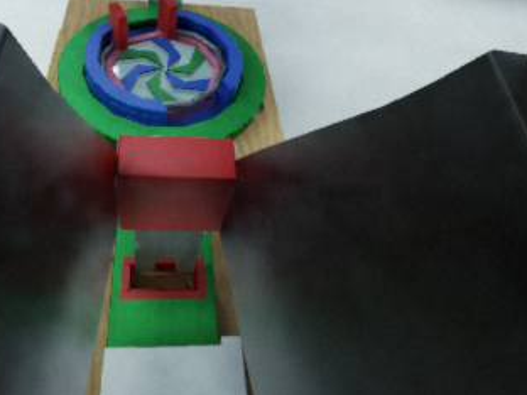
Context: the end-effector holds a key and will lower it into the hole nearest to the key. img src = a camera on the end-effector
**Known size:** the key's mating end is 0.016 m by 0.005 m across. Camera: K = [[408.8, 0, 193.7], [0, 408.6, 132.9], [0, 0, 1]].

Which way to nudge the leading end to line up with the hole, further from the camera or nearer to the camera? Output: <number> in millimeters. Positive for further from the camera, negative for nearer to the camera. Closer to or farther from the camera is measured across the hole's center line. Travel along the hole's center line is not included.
-2.4
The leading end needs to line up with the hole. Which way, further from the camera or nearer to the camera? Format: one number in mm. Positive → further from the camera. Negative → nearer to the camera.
-2.4
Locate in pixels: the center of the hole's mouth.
[163, 276]
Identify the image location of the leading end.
[164, 267]
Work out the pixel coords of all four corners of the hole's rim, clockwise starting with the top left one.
[132, 265], [194, 265], [196, 288], [130, 289]
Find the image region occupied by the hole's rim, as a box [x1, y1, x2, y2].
[130, 265, 196, 289]
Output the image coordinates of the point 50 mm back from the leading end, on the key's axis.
[177, 161]
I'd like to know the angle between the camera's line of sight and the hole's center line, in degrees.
20°
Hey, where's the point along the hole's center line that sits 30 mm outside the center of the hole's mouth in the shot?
[170, 227]
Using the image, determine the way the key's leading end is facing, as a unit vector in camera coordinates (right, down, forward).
[-0.10, 0.64, 0.76]
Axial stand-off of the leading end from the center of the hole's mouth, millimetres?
0.8 mm
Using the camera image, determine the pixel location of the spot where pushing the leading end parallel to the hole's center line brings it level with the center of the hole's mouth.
[164, 268]
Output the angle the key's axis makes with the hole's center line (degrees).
1°
